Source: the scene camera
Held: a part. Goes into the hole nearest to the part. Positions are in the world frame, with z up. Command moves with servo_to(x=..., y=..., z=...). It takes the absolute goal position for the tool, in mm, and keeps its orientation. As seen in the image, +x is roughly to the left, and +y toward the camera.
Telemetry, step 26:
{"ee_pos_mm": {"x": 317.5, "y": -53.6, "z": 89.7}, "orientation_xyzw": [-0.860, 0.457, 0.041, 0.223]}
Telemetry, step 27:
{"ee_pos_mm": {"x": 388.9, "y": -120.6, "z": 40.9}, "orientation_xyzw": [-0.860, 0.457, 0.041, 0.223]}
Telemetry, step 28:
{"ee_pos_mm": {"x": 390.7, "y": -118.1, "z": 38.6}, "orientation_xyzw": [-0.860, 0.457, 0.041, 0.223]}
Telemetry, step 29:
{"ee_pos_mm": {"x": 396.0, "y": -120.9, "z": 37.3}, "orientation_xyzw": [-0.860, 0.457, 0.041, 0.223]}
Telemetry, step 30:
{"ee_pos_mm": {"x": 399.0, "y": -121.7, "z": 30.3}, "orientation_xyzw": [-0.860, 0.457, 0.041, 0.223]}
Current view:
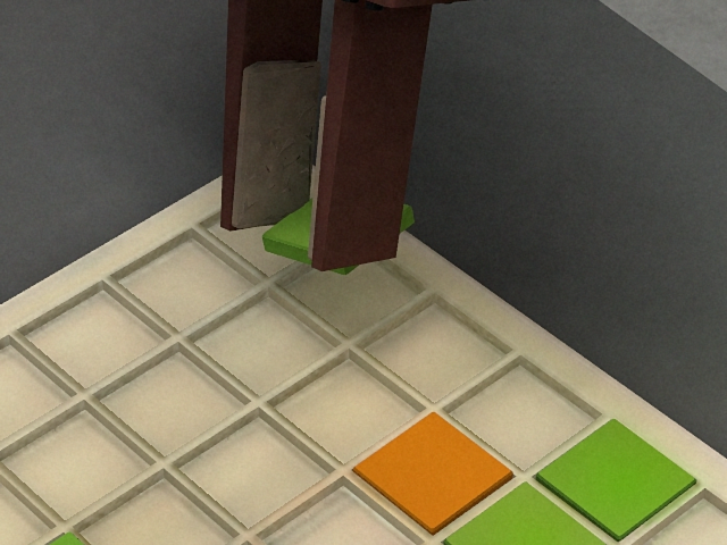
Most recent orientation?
[-0.860, 0.457, 0.041, 0.223]
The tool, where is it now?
{"x": 399.0, "y": -121.7, "z": 30.3}
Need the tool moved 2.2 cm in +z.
servo_to(x=399.0, y=-121.7, z=52.3)
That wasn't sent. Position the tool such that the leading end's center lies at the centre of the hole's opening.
servo_to(x=395.7, y=-124.5, z=11.0)
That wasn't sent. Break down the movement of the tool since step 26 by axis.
{"x": 81.5, "y": -68.1, "z": -59.4}
